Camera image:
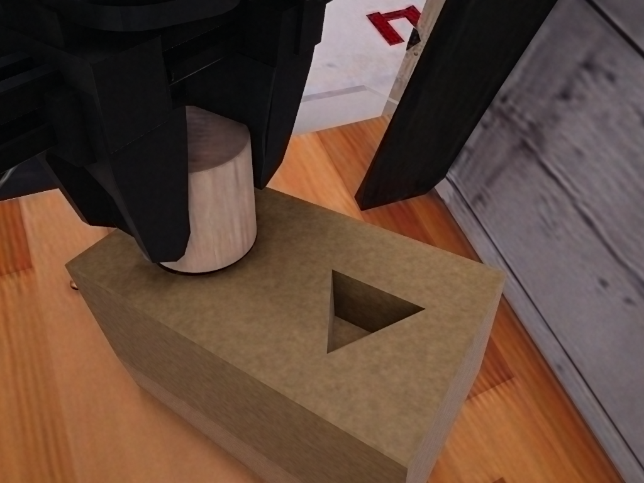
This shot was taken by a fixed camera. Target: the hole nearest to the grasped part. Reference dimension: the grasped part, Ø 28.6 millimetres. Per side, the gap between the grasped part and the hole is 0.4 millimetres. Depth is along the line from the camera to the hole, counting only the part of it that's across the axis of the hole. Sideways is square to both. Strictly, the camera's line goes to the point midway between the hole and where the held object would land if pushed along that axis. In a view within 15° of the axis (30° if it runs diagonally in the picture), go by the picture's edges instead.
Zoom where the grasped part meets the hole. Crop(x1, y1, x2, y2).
crop(110, 120, 350, 360)
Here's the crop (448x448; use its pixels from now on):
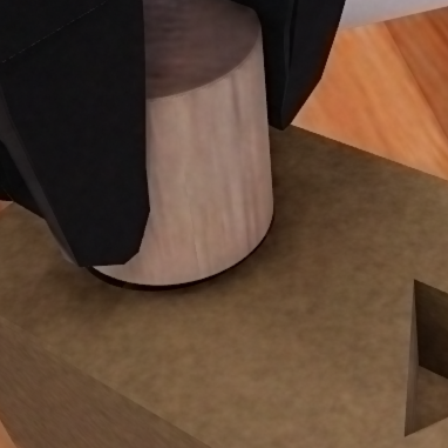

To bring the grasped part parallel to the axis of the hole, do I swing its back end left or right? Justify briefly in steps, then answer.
Leading end at x=173, y=213
20 mm back along its center line: x=153, y=98
If it were straight, that would be at x=139, y=95
The difference has a component of 12.6 px right
At about 7.99 px/mm, that's 12.6 / 7.99 = 1.6 mm
Its back end leans asin(1.6 / 20) = 5° that way, so its leading end points left
Answer: Left

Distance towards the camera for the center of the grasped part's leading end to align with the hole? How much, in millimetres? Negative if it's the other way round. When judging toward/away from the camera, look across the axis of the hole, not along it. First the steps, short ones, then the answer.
Leading end at x=173, y=213, hole at x=176, y=220
Gap along the axis ≈ 3.7 mm
Pushed straight in, it lands at x=178, y=232
Its miss has a component of 12.5 px towards the camera
Scale that way ≈ 4.27 px/mm
Offset = 12.5 / 4.27 = 2.9 mm
Answer: -2.9

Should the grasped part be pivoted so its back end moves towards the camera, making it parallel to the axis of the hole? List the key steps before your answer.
Leading end at x=173, y=213
20 mm back along its center line: x=153, y=98
If it were straight, that would be at x=139, y=95
The difference has a component of 6.1 px towards the camera
At about 4.08 px/mm, that's 6.1 / 4.08 = 1.5 mm
Its back end leans asin(1.5 / 20) = 4° that way, so its leading end points away from the camera
Answer: No

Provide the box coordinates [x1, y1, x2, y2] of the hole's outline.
[76, 159, 275, 291]

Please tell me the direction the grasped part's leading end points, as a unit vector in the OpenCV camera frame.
[-0.05, 0.72, 0.69]

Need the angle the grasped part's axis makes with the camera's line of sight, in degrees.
48 degrees
